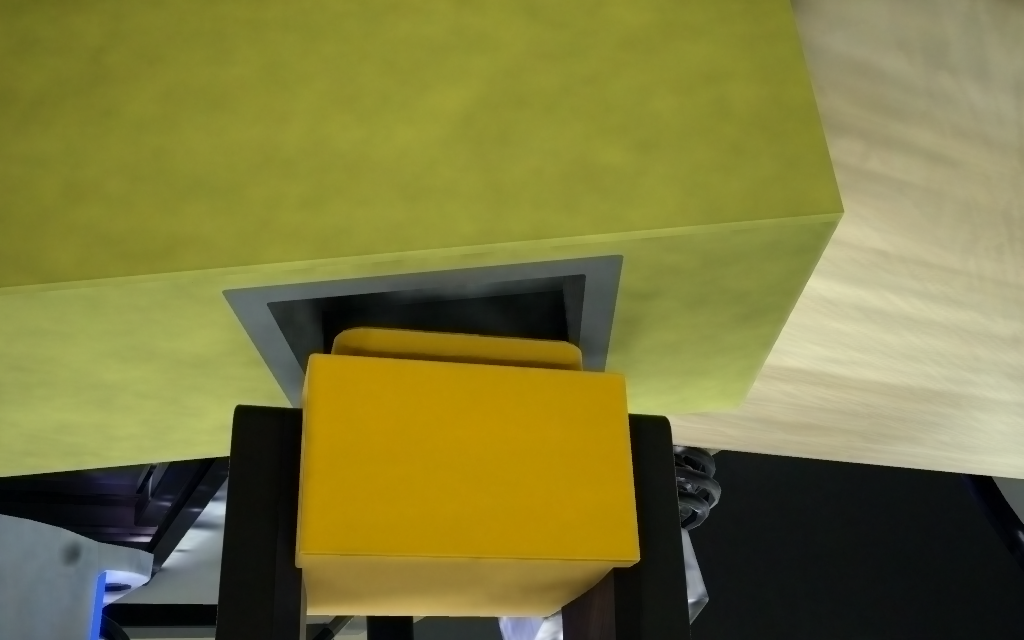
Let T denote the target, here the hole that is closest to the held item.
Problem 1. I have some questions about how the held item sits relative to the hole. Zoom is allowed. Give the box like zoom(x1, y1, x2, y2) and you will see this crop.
zoom(60, 40, 660, 640)
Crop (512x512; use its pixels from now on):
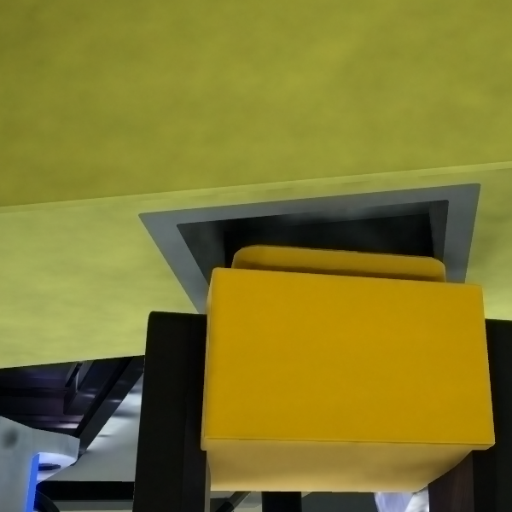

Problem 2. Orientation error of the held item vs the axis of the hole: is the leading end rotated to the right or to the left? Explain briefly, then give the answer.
Leading end at (326, 289)
20 mm back along its center line: (327, 438)
If it were straight, that would be at (337, 438)
The difference has a component of 9.5 px to the left
At about 8.06 px/mm, that's 9.5 / 8.06 = 1.2 mm
Its back end leans asin(1.2 / 20) = 3° that way, so its leading end points to the right
Final answer: right

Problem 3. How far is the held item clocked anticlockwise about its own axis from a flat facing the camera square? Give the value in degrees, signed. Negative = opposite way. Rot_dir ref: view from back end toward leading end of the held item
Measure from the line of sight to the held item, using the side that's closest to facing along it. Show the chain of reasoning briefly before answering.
Across its leading end, its midline runs from (226, 283) to (421, 295)
Square to the camera, that would run from (227, 290) to (425, 288)
So it's rolled about 11° clockwise
Final answer: -11

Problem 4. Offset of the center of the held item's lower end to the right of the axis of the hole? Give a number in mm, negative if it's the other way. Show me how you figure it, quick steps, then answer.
Leading end at (326, 289), hole at (323, 265)
Gap along the axis ≈ 3.6 mm
Pushed straight in, it lands at (325, 264)
Its miss has a component of 1.3 px to the right
Scale that way ≈ 7.39 px/mm
Offset = 1.3 / 7.39 = 0.2 mm
Final answer: +0.2

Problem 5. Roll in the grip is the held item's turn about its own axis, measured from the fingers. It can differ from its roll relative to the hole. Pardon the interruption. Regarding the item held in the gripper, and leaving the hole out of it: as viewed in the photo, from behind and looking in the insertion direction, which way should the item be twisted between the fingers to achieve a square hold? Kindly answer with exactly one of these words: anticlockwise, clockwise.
anticlockwise

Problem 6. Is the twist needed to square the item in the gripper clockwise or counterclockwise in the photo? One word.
counterclockwise

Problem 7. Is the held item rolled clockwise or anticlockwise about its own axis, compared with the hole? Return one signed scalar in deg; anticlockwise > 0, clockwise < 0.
-15

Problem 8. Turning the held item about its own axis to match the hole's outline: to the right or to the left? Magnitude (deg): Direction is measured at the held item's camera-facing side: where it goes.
left, 15°

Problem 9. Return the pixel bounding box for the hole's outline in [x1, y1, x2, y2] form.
[175, 199, 449, 316]

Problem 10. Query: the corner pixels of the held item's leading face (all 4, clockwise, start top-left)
(236, 241), (451, 256), (397, 327), (218, 317)

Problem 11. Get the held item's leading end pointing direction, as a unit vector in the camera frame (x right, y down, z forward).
[-0.03, -0.91, 0.42]

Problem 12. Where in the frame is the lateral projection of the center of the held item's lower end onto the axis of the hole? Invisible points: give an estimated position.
(325, 289)

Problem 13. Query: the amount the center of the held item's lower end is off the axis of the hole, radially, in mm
0.2 mm
